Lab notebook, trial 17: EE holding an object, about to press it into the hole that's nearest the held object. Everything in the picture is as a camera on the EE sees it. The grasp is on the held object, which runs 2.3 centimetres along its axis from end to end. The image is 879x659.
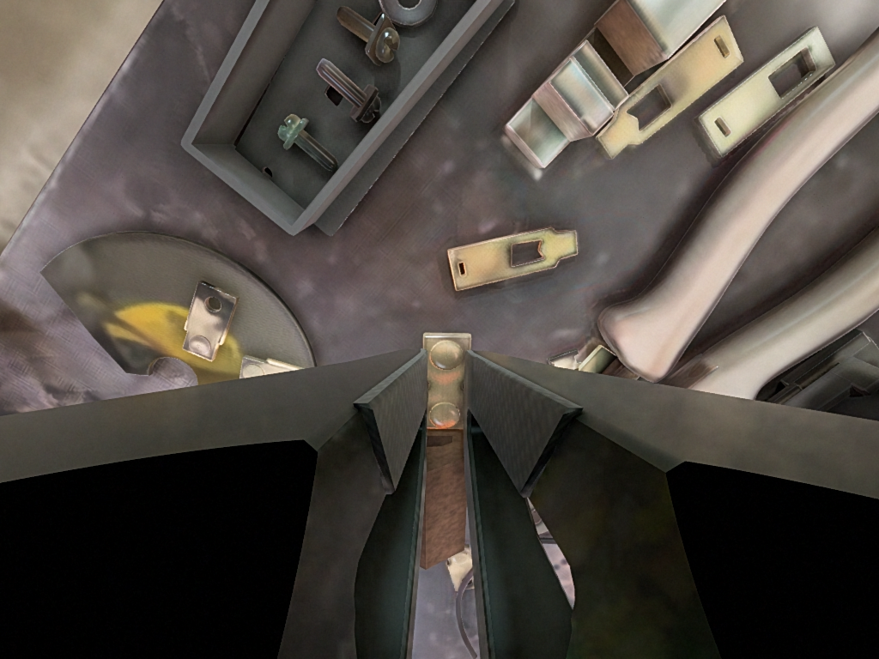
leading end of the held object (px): [444, 428]
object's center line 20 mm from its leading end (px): [446, 350]
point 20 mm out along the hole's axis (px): [427, 357]
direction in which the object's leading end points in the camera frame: [-0.02, 0.90, 0.43]
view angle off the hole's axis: 53 degrees
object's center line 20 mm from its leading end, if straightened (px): [445, 347]
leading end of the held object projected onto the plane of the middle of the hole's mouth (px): [444, 431]

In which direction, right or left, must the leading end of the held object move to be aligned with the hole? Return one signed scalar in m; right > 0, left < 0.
-0.0038

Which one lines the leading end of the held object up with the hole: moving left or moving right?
left

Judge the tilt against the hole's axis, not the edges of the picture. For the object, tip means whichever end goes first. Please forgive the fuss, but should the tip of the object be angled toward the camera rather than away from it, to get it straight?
Yes

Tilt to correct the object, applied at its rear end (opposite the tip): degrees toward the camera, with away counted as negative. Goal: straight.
-5°

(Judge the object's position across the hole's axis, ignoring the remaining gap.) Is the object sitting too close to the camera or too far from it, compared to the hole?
Too far
